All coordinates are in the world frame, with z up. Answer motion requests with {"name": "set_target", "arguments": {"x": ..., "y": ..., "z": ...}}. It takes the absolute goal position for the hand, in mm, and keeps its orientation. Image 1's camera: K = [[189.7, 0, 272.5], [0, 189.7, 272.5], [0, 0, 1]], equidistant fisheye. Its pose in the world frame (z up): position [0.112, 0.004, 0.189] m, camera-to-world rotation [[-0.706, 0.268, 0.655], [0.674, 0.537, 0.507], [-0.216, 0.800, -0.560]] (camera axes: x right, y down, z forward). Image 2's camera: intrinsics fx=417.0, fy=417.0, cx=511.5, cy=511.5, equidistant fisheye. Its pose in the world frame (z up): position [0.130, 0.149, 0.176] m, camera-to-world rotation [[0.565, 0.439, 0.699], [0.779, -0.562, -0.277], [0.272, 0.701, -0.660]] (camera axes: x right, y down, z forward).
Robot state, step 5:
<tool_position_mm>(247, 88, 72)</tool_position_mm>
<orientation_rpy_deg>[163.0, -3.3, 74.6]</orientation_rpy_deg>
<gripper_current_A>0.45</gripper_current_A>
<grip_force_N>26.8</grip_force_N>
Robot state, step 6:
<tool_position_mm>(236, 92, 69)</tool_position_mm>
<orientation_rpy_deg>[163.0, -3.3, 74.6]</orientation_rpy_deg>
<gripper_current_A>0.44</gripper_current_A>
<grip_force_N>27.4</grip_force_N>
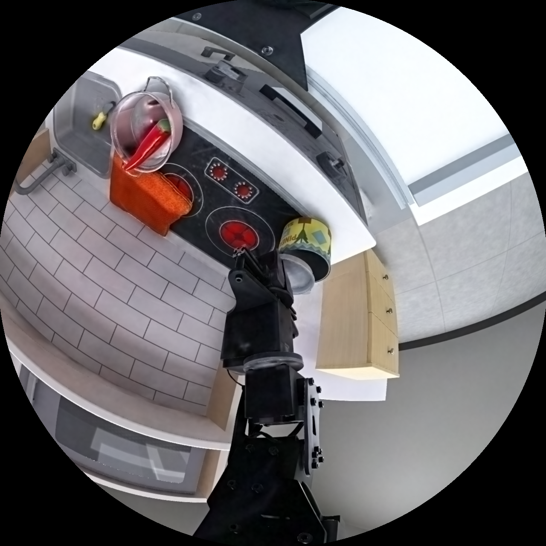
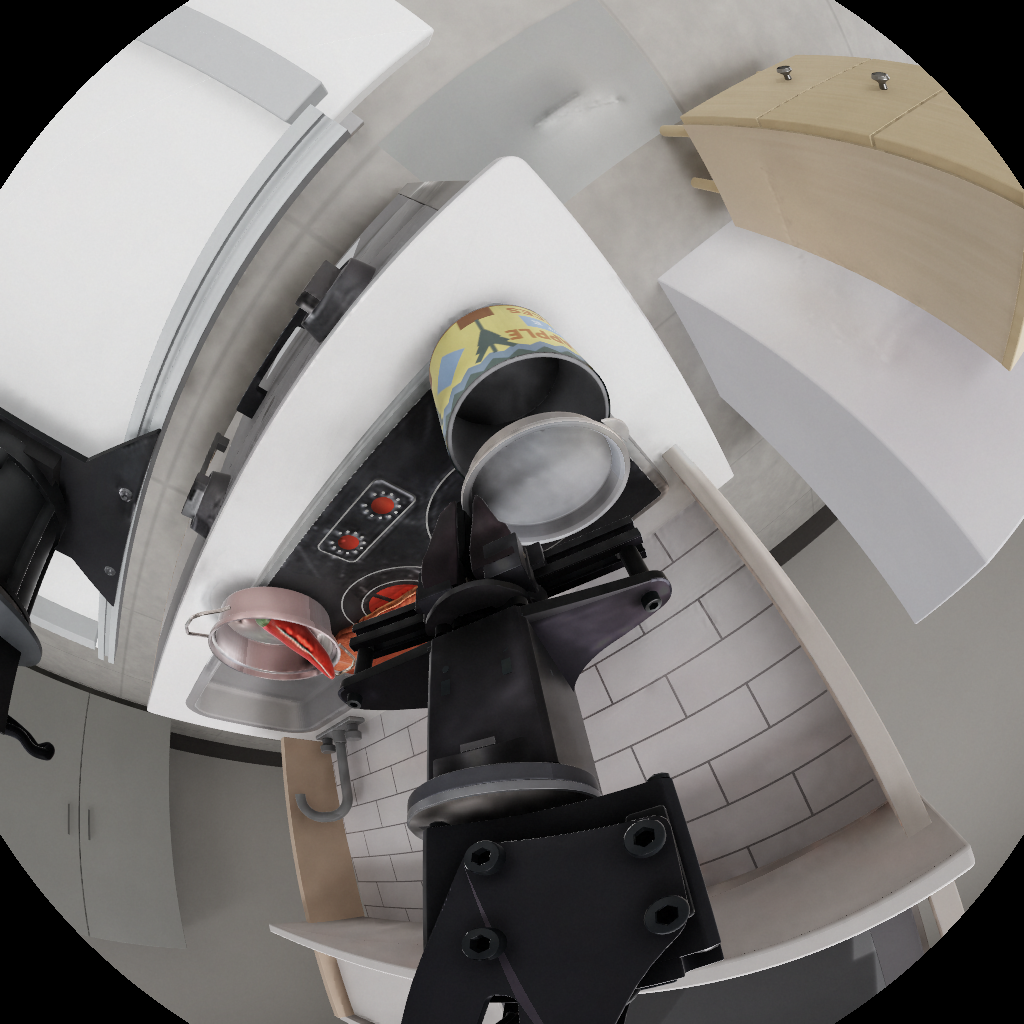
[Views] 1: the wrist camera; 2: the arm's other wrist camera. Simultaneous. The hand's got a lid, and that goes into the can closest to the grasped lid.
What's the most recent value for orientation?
[163.0, -3.3, 74.6]

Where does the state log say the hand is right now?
(236, 92, 69)

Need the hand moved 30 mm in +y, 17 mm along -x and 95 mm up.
{"name": "set_target", "arguments": {"x": 219, "y": 122, "z": 164}}

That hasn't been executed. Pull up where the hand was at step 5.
(247, 88, 72)
